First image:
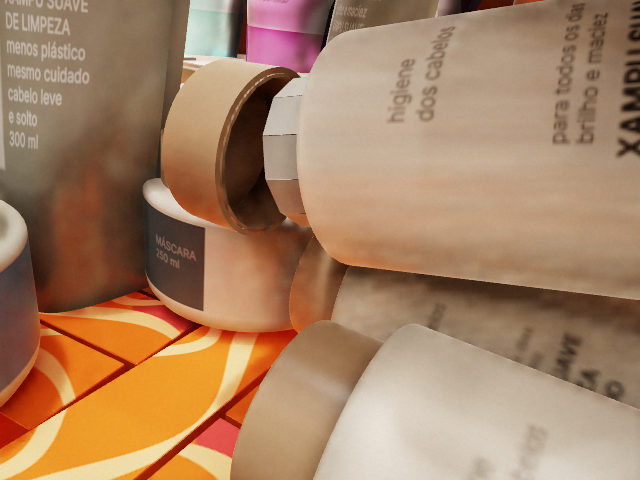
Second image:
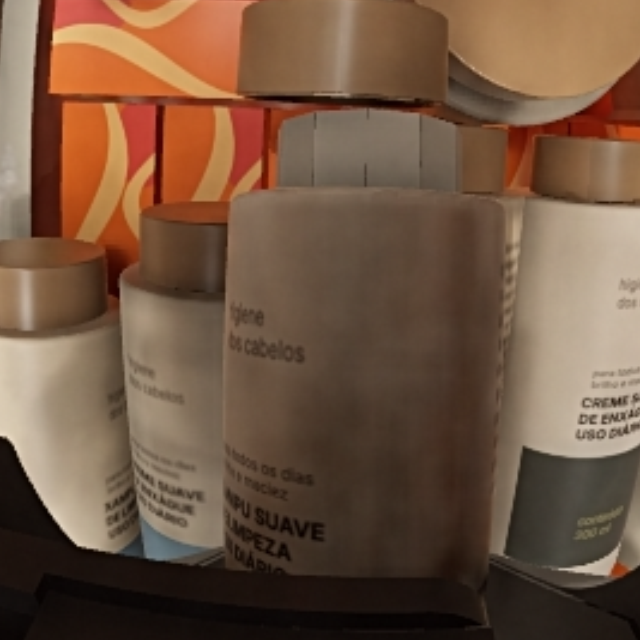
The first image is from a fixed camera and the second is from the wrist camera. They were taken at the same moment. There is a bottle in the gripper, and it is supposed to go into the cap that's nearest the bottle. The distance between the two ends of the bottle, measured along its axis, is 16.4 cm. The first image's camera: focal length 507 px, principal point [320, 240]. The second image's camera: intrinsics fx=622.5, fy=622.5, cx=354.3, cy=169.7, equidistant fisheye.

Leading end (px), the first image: [307, 153]
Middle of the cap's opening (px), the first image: [274, 155]
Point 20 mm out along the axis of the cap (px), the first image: [339, 172]
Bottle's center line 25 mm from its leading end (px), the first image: [391, 152]
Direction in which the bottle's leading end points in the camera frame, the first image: [-0.85, -0.08, 0.52]
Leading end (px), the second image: [369, 132]
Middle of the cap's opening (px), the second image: [341, 101]
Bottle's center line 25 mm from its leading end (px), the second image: [366, 248]
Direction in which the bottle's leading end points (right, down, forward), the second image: [0.03, -0.99, 0.16]
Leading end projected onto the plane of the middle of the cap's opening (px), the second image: [370, 103]
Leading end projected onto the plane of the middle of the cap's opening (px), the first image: [288, 148]

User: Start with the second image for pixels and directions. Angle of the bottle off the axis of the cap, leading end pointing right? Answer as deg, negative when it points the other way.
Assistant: -1

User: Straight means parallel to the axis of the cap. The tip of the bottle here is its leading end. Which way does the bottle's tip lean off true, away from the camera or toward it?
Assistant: Away

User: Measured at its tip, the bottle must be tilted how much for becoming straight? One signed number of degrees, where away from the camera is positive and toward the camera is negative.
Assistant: -13°

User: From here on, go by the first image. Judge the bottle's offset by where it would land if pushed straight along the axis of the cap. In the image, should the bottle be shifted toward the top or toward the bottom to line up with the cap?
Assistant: Toward the bottom

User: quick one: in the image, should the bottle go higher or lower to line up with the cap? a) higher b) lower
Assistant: b
